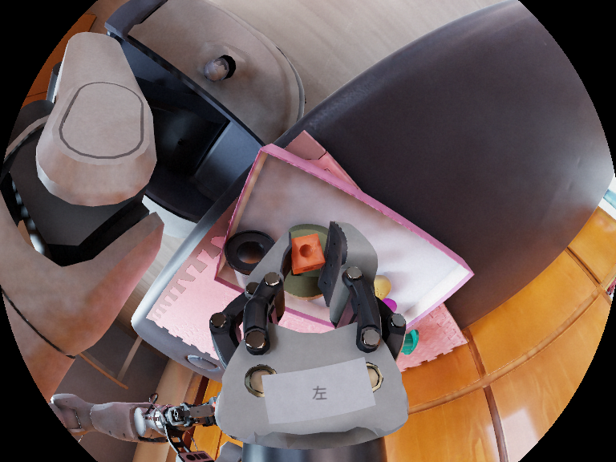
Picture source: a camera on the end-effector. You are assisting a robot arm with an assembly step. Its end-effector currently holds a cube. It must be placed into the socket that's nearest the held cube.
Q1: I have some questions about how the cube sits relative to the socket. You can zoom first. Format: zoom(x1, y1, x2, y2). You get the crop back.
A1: zoom(250, 220, 350, 320)
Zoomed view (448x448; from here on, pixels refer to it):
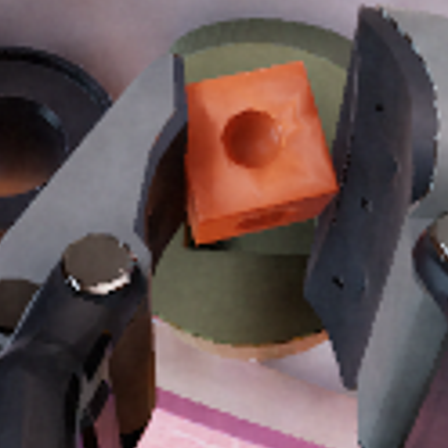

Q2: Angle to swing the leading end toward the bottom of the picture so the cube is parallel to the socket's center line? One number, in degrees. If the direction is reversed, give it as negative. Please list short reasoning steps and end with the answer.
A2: Leading end at (241, 171)
10 mm back along its center line: (247, 156)
If it were straight, that would be at (240, 154)
The difference has a component of 2.0 px toward the bottom of the picture
At about 6.43 px/mm, that's 2.0 / 6.43 = 0.3 mm
Its back end leans asin(0.3 / 10) = 2° that way, so its leading end points toward the top of the picture
So: 2

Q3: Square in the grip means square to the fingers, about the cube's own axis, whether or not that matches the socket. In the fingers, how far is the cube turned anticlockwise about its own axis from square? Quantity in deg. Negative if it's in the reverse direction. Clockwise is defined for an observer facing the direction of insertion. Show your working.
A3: Across its leading end, its midline runs from (180, 185) to (301, 158)
Square in the fingers, that would run from (179, 169) to (304, 173)
So it's rolled about 15° anticlockwise
So: 15

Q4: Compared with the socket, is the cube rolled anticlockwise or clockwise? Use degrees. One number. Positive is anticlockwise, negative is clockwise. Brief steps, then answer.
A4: Across its leading end, its midline runs from (180, 185) to (301, 158)
Matched to the socket, that would run from (179, 167) to (304, 175)
So it's rolled about 17° anticlockwise
So: 17

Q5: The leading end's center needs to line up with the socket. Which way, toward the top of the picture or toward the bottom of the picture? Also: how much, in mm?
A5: 2.2 mm up

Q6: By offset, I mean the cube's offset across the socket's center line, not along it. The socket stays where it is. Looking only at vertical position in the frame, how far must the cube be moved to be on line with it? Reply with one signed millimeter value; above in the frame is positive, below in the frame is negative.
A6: +2.2 mm

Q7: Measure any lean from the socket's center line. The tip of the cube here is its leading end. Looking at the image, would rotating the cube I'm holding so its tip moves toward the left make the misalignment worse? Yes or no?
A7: Yes

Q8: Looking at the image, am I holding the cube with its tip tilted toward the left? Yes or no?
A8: Yes
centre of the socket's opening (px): (252, 187)
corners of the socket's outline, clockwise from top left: (190, 122), (320, 127), (317, 255), (182, 249)
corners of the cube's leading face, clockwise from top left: (166, 126), (286, 101), (318, 217), (195, 245)
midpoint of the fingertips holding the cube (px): (252, 76)
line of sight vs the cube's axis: 14 degrees

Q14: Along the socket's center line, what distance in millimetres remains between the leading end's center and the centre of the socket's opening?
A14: Can't tell exactly from nearly end-on: probably 13 to 31 mm. A look from the side would settle it.
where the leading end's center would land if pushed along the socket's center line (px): (243, 199)
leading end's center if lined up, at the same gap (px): (251, 158)
